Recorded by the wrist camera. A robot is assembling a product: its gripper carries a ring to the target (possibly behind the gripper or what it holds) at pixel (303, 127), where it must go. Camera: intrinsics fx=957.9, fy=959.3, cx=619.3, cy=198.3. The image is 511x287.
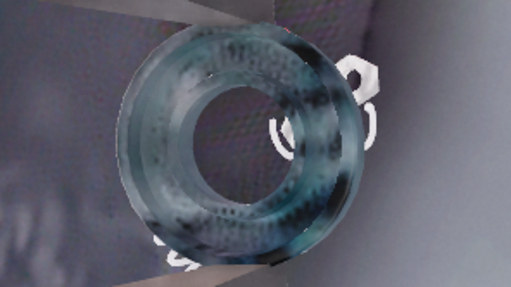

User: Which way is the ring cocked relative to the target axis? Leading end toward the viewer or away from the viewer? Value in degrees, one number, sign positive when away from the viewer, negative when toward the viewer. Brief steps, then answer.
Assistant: If it were straight, the ring would be seen about 28° from end-on
It's seen about 27° from end-on
Its rear end leans 28 - 27 = 1° toward the viewer, so its leading end points away from the viewer
Answer: 1

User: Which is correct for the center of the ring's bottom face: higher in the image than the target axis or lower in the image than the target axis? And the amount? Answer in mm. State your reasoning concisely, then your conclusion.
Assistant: Leading end at (248, 145), target at (303, 127)
Gap along the axis ≈ 6.0 mm
Pushed straight on, it lands at (263, 144)
Its miss has a component of 16.5 px toward the bottom of the picture
Scale that way ≈ 5.02 px/mm
Offset = 16.5 / 5.02 = 3.3 mm
Answer: 3.3 mm lower

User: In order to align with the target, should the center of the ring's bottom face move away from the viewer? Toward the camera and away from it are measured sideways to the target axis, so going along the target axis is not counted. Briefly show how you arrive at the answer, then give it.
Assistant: Leading end at (248, 145), target at (303, 127)
Gap along the axis ≈ 6.0 mm
Pushed straight on, it lands at (263, 144)
Its miss has a component of 41.1 px away from the viewer
Scale that way ≈ 4.76 px/mm
Offset = 41.1 / 4.76 = 8.6 mm
Answer: No
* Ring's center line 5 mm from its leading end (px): (235, 145)
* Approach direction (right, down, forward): [0.12, -0.08, 0.99]
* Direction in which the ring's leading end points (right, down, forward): [0.10, -0.05, 0.99]
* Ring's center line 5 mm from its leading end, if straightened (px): (235, 145)
